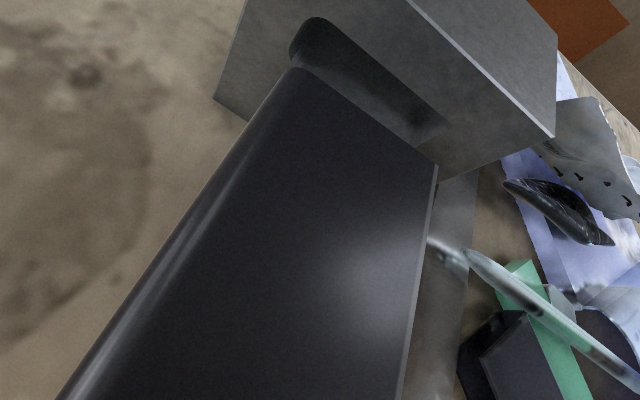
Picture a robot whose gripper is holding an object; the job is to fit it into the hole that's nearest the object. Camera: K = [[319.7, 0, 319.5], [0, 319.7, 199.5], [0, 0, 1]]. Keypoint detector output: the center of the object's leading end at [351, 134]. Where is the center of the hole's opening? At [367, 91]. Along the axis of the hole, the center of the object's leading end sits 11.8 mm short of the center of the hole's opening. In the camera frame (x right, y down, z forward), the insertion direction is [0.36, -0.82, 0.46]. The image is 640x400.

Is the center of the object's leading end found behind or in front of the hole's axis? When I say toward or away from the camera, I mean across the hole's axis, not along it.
Behind

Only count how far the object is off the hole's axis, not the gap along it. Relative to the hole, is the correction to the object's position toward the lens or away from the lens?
Toward the lens

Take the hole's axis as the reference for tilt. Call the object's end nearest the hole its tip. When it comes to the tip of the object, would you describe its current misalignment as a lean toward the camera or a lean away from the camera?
Away

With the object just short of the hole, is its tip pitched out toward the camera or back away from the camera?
Back away from the camera

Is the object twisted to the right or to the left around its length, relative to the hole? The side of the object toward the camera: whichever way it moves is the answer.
Left

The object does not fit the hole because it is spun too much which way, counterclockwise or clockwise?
counterclockwise

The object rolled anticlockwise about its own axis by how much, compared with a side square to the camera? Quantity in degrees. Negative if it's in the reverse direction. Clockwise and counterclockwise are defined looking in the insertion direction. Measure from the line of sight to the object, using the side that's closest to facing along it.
-17.4

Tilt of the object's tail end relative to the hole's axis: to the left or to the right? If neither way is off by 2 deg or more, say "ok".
ok
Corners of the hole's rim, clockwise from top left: [312, 6], [453, 125], [406, 152], [282, 58]
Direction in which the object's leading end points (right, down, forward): [0.32, -0.77, 0.56]
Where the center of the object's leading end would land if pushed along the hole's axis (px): [365, 102]
